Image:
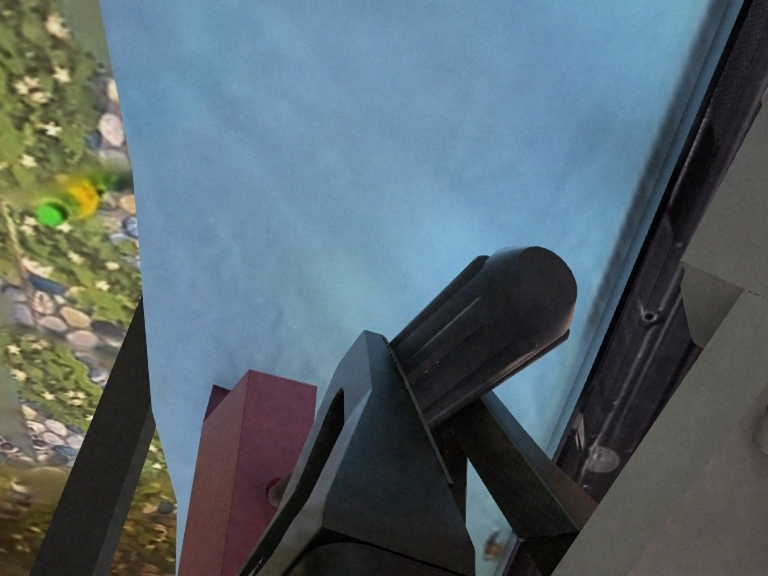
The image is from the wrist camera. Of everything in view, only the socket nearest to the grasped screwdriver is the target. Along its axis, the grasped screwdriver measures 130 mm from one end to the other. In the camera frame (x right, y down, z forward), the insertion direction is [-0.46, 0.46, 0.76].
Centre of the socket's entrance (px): (280, 491)
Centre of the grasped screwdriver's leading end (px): (276, 497)
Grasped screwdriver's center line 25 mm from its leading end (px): (310, 470)
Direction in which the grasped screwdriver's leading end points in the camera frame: [-0.45, 0.48, 0.75]
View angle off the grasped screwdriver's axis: 26 deg
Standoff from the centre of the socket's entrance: 1.9 mm
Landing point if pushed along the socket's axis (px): (274, 499)
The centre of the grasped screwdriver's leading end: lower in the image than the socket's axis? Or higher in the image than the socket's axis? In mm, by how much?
Lower, 2.5 mm
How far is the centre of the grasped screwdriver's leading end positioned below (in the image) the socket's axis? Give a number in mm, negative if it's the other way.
2.5
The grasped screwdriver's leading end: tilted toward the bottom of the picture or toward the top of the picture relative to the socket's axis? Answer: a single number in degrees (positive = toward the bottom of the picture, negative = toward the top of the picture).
1
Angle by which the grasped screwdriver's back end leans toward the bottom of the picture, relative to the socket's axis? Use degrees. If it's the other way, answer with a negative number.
-1
